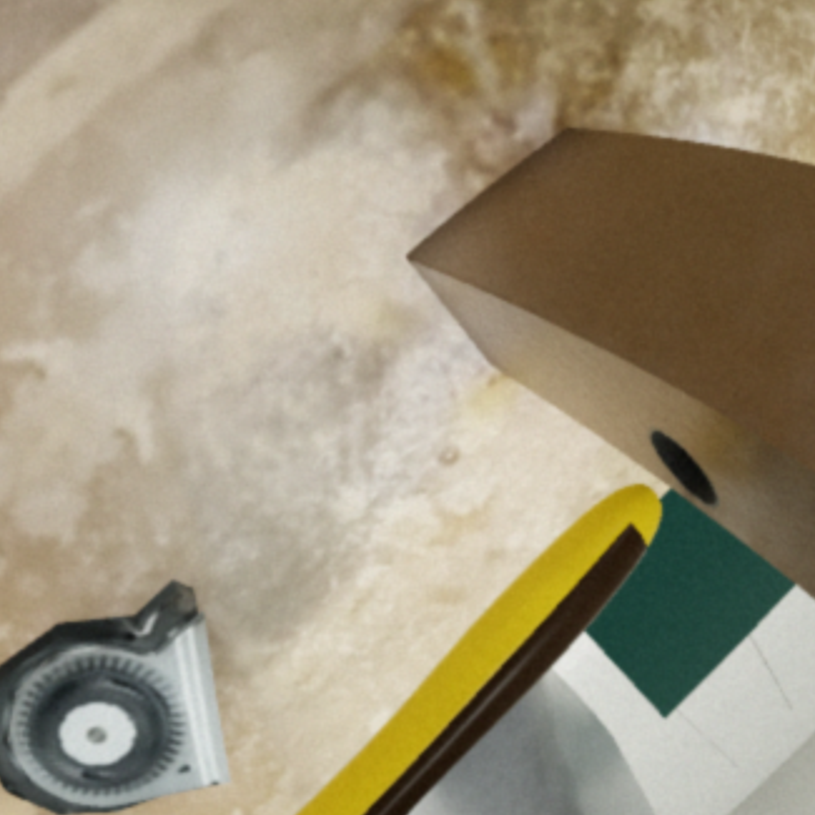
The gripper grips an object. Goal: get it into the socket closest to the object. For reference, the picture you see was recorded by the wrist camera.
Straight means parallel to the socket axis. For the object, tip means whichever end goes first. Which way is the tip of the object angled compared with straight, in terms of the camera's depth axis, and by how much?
Away from the camera, 7°
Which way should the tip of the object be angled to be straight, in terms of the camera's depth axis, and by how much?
Toward the camera, 7°
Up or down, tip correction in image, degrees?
Down 4°
